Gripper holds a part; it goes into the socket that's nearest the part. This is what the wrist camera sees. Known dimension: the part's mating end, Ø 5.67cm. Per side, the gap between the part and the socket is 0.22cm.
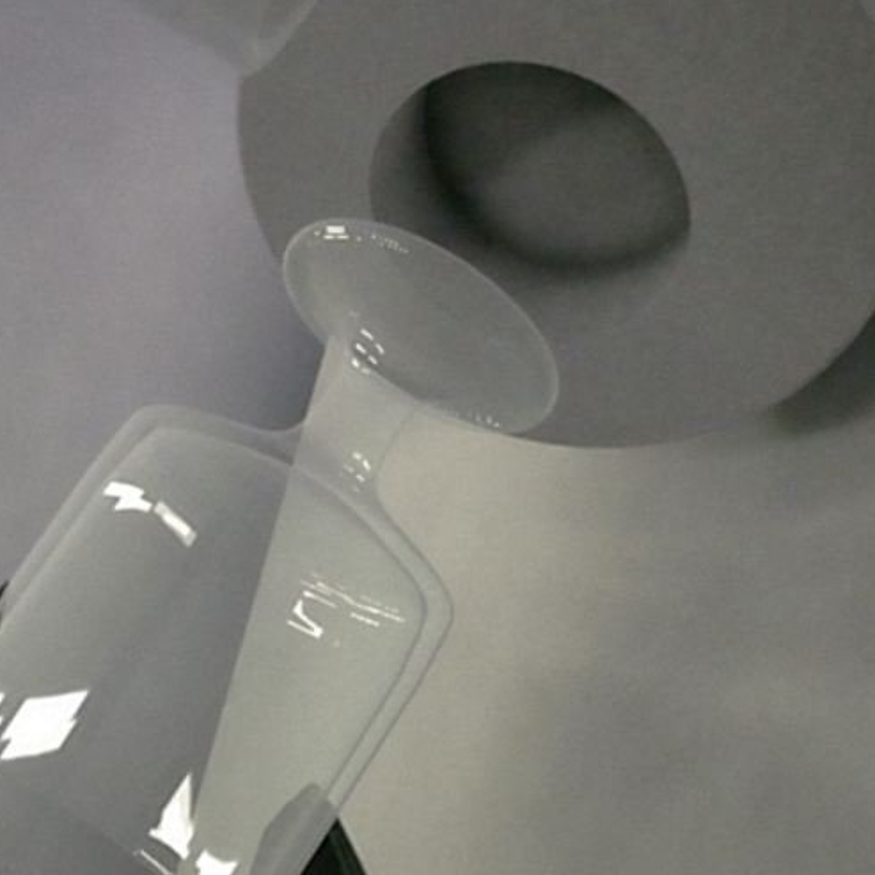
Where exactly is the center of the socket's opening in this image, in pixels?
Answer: (516, 221)

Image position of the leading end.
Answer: (421, 324)

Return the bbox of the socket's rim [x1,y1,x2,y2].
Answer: [368, 61, 690, 346]

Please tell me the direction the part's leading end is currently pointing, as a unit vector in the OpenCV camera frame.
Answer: [0.55, -0.82, 0.12]

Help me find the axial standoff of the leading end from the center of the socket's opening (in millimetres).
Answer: 26.2 mm

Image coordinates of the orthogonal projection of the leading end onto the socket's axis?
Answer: (461, 313)

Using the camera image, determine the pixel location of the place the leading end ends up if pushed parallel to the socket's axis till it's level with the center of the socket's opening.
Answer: (476, 235)

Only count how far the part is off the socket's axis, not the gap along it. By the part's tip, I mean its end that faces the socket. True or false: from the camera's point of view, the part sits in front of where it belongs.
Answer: False

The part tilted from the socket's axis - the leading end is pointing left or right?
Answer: Right

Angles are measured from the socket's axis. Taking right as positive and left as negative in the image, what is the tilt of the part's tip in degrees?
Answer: 2°

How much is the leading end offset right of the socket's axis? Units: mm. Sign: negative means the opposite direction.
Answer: -5.2

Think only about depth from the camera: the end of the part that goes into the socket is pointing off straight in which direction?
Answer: Toward the camera

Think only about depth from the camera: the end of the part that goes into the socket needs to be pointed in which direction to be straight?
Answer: Away from the camera
